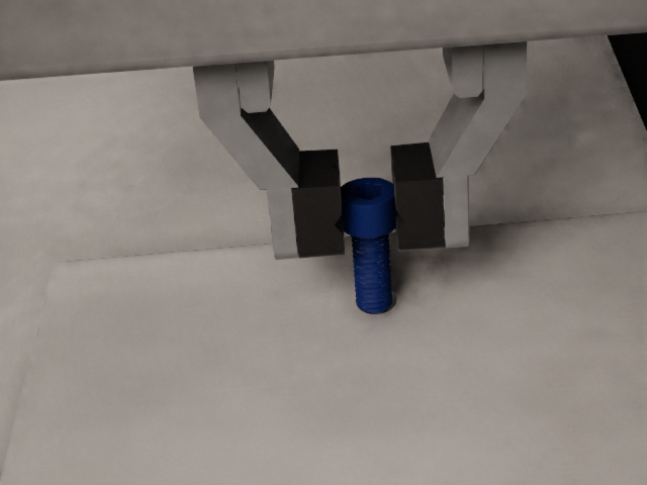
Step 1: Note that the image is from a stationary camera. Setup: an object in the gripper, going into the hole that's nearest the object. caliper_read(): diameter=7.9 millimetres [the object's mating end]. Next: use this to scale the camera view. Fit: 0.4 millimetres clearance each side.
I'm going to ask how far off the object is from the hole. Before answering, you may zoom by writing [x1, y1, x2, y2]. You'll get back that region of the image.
[260, 150, 470, 360]
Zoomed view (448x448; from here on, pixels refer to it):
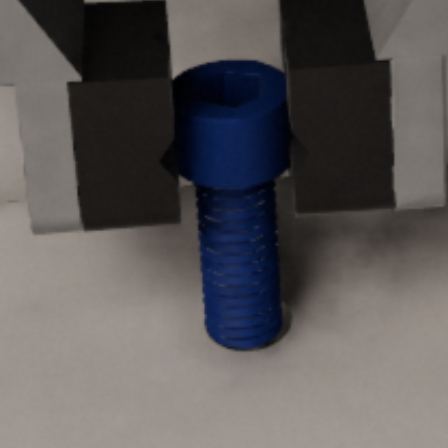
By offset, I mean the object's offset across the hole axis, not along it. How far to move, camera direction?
2.5 mm away from the camera.
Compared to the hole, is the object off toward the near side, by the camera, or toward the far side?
Toward the near side, 2.5 mm.
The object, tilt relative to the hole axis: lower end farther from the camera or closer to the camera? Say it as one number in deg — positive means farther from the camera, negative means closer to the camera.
-9
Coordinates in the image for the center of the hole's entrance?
(248, 320)
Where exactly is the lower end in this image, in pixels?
(244, 326)
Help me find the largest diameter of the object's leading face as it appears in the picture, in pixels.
77 px
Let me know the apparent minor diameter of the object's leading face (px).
43 px
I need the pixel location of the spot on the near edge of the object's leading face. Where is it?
(246, 348)
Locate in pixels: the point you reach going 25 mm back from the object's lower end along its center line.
(230, 113)
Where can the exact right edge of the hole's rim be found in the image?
(291, 316)
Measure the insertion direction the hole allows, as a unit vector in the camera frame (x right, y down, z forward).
[0.10, 0.76, 0.64]
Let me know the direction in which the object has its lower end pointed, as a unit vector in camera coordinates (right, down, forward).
[0.07, 0.85, 0.51]
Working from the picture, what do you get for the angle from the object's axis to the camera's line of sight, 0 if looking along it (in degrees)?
56°
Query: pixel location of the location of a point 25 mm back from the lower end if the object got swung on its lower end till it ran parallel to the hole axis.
(226, 136)
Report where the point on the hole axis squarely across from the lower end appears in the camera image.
(247, 309)
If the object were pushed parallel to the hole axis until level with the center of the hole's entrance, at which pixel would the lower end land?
(244, 336)
